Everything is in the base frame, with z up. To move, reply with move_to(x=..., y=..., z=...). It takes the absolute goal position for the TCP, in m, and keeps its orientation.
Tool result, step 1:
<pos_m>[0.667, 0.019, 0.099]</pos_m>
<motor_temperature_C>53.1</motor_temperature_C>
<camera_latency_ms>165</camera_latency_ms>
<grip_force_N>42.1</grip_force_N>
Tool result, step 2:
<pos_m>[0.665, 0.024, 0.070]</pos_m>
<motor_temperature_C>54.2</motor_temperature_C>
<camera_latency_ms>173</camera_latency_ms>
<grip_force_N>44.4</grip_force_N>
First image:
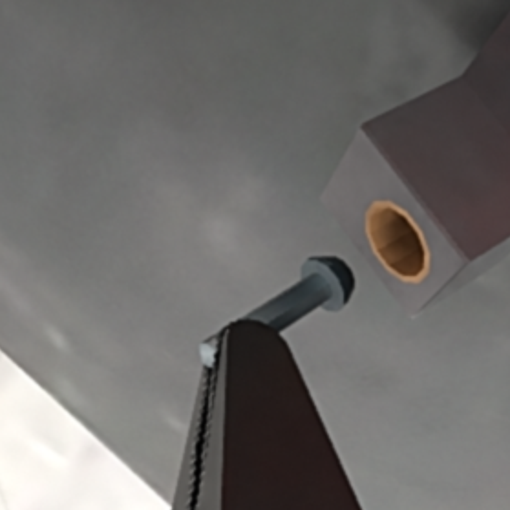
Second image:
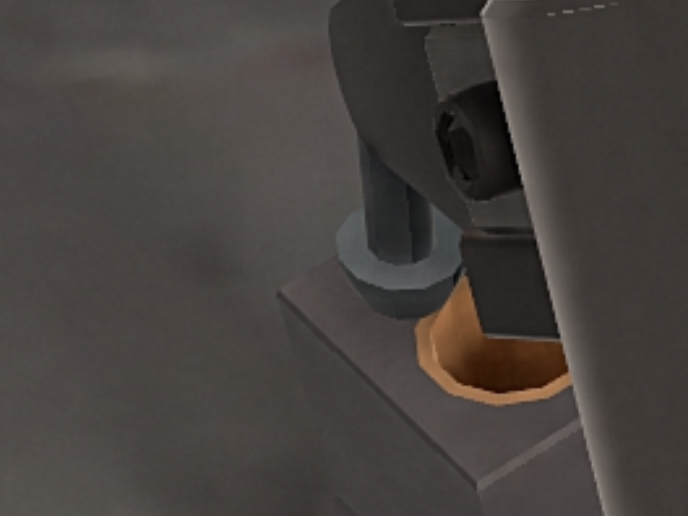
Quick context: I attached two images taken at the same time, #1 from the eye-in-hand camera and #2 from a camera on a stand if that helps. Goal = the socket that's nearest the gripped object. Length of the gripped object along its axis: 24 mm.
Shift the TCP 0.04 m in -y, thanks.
move_to(x=0.665, y=-0.016, z=0.070)

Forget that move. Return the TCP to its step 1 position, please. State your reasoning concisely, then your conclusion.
Now at [0.665, 0.024, 0.070]
Move by [0.002, -0.005, 0.029]
x: 0.665 + 0.002 = 0.667
y: 0.024 - 0.005 = 0.019
z: 0.070 + 0.029 = 0.099
Answer: move_to(x=0.667, y=0.019, z=0.099)

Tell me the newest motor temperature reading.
54.2 C
